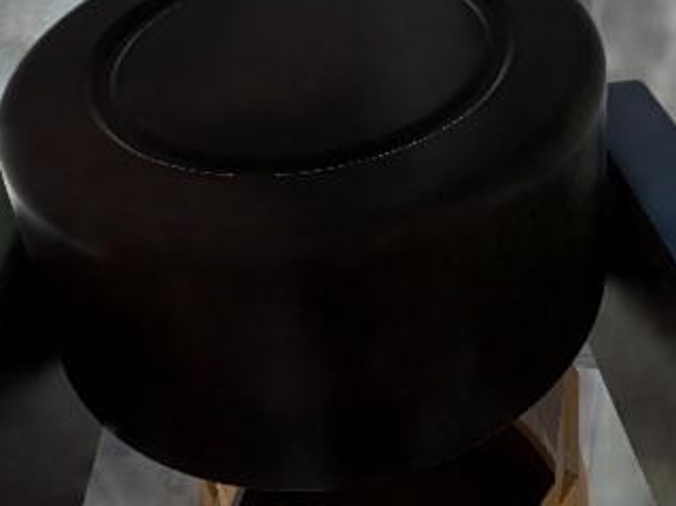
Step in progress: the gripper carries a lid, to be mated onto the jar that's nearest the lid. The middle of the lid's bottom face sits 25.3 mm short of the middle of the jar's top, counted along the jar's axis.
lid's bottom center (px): x=331, y=247
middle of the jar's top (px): x=383, y=399
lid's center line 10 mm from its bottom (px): x=318, y=148
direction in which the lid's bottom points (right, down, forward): [0.08, 0.88, 0.46]
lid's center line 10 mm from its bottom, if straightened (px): x=319, y=167
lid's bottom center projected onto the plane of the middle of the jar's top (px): x=355, y=404
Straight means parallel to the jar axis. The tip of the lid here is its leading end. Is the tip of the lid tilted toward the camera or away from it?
toward
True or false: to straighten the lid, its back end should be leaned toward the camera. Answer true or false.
true
